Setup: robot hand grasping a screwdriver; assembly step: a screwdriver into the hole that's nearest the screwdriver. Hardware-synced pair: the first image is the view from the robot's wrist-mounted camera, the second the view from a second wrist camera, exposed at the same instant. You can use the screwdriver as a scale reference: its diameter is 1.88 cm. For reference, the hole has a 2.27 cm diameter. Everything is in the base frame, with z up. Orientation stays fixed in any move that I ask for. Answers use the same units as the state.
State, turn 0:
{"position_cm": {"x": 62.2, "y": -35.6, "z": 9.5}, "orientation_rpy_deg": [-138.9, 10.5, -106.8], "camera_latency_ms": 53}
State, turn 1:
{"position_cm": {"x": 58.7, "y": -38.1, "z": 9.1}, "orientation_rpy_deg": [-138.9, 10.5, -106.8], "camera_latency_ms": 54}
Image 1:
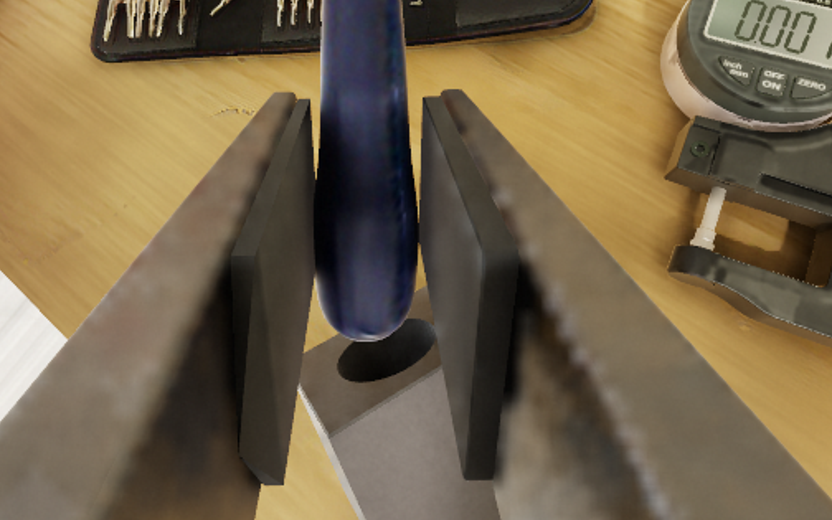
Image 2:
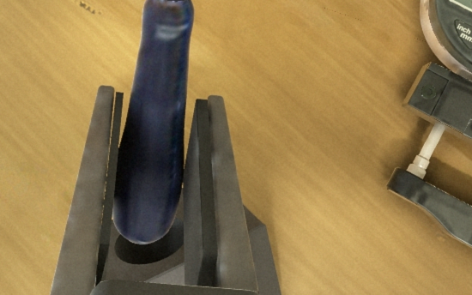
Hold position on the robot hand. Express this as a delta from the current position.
{"x": 0.0, "y": 0.0, "z": 0.0}

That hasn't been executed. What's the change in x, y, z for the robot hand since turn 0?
{"x": -3.5, "y": -2.5, "z": -0.4}
